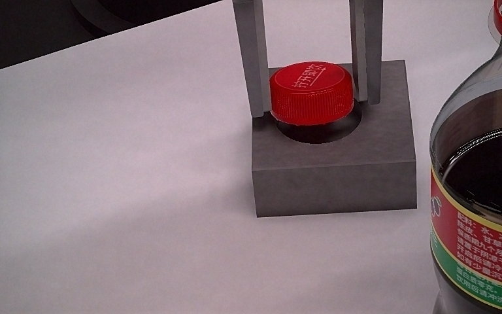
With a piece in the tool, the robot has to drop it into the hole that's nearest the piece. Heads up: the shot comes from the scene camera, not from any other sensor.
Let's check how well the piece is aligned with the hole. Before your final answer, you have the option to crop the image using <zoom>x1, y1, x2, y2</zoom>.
<zoom>250, 50, 440, 240</zoom>
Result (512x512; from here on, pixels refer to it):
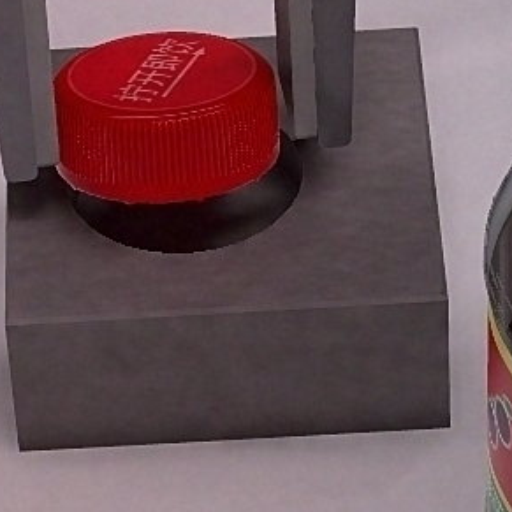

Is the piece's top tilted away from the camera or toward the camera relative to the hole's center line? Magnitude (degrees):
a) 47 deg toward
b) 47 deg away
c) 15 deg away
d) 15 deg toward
c

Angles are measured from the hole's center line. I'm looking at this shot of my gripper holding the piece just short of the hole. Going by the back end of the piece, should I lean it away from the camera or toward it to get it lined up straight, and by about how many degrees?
Toward the camera, 15°

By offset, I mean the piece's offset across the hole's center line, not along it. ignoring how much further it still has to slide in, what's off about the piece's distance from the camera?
it's too close

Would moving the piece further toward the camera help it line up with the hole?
No

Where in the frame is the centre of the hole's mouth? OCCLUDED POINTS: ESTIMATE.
(184, 175)

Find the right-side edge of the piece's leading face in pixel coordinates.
(279, 149)

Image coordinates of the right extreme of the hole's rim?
(302, 166)

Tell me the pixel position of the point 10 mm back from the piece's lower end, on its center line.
(162, 88)

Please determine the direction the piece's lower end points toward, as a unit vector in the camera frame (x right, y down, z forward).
[0.08, 0.89, 0.45]

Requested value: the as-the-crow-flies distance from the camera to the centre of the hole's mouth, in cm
54.4 cm

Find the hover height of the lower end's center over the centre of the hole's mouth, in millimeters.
5.4 mm

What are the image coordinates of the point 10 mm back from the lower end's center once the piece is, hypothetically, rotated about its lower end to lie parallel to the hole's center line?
(163, 99)

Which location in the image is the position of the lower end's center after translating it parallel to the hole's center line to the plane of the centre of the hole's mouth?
(169, 188)
